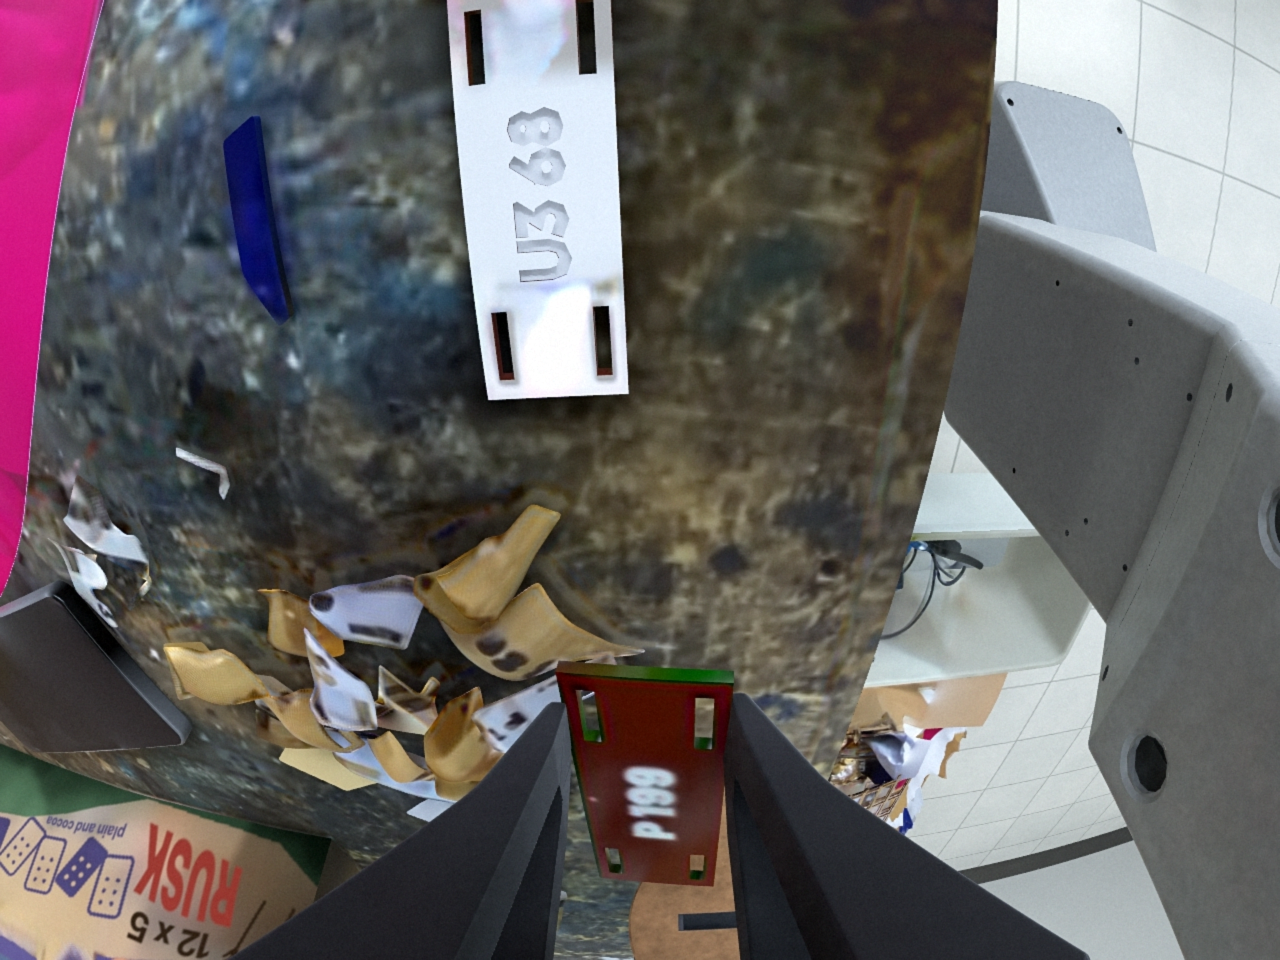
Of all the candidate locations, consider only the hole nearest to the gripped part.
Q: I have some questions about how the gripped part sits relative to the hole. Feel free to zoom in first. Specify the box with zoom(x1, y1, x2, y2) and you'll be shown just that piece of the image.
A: zoom(410, 530, 840, 960)
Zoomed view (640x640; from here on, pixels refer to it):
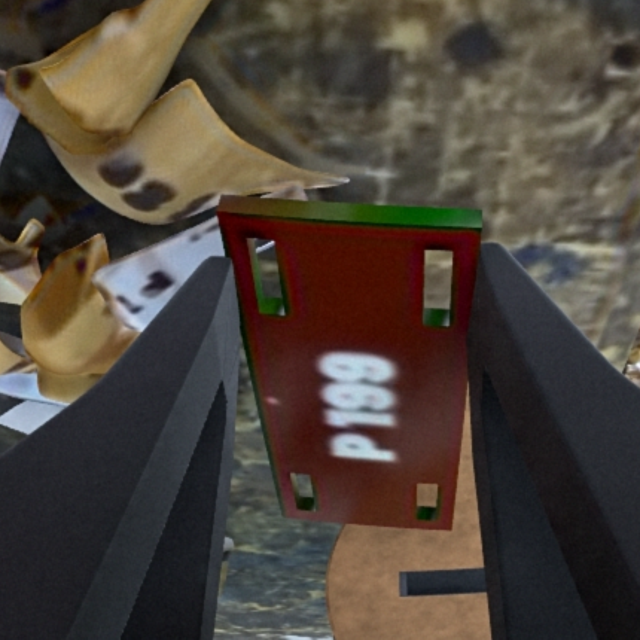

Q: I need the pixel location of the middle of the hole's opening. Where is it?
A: (490, 579)

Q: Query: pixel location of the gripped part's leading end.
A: (367, 518)

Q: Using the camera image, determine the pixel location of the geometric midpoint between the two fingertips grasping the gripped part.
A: (352, 291)

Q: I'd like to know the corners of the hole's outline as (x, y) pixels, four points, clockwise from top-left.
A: (406, 572), (571, 561), (574, 583), (407, 595)

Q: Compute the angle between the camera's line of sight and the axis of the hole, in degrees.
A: 21°

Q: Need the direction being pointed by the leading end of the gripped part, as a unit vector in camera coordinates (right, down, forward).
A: [0.04, 0.86, 0.51]

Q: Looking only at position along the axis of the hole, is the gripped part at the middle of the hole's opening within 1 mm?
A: no

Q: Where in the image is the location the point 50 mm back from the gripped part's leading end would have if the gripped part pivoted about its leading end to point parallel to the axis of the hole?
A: (351, 365)

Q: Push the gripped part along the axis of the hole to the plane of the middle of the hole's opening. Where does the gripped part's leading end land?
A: (372, 565)

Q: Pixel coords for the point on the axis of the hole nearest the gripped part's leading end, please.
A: (498, 534)

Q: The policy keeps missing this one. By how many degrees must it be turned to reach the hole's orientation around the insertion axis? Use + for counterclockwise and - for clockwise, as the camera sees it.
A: 6°

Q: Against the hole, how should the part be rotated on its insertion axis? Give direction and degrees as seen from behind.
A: Anticlockwise 6°

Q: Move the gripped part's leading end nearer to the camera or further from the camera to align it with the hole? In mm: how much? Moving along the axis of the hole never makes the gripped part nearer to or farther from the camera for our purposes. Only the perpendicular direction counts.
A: nearer, 2.7 mm

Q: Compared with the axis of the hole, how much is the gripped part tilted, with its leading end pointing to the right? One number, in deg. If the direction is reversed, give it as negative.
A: -1
